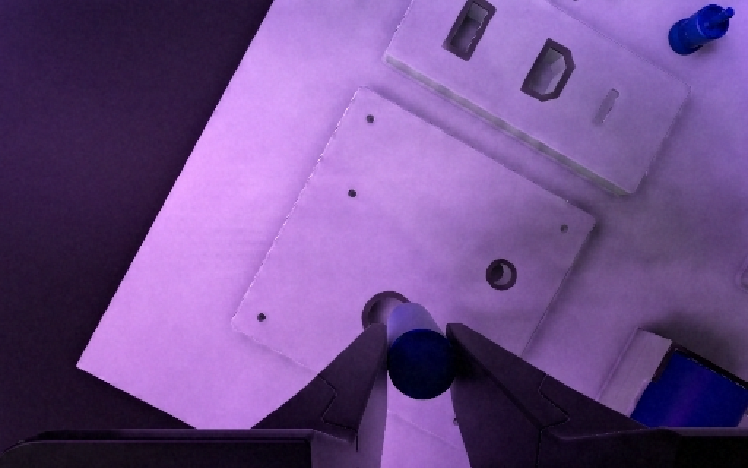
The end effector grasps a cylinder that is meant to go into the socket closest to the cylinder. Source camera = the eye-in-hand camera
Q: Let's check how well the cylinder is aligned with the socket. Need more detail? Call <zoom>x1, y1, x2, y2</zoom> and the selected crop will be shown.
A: <zoom>320, 240, 520, 440</zoom>
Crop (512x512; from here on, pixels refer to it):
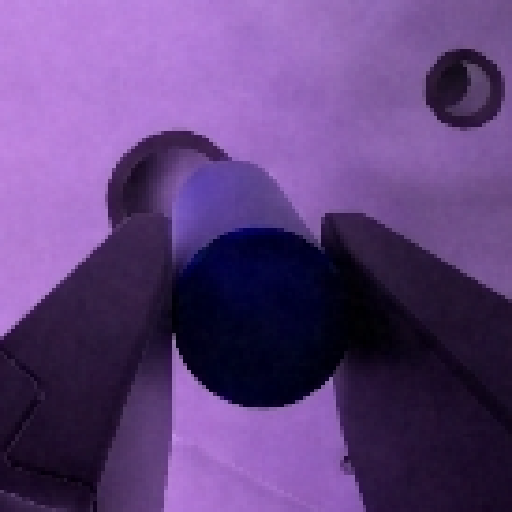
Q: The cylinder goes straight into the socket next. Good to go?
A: Not yet. Tilt the cylinder's tail end 4 deg right and 5 deg toward the bottom of the picture, pivoting on its leading end. Move the cylinder 5.6 mm left and 3.6 mm toward the bottom of the picture. Then guide it straight in.
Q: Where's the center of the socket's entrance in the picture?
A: (175,201)
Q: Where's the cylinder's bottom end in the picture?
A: (230,218)
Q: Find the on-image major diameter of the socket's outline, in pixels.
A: 109 px
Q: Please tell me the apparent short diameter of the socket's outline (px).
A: 107 px
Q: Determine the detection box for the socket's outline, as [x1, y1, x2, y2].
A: [121, 147, 229, 254]
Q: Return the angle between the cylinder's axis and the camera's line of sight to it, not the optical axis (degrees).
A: 10 deg
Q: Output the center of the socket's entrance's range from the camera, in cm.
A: 16.7 cm
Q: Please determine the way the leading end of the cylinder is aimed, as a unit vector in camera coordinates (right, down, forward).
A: [0.04, 0.05, 1.00]
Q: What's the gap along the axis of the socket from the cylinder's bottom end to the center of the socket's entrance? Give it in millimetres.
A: Hard to tell from nearly end-on: probably 12 to 30 mm. A look from the side would help.
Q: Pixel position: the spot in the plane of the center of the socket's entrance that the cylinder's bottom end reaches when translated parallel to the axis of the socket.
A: (211,178)
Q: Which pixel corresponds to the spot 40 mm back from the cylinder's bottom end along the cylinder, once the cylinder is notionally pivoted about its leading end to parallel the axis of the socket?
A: (282,325)
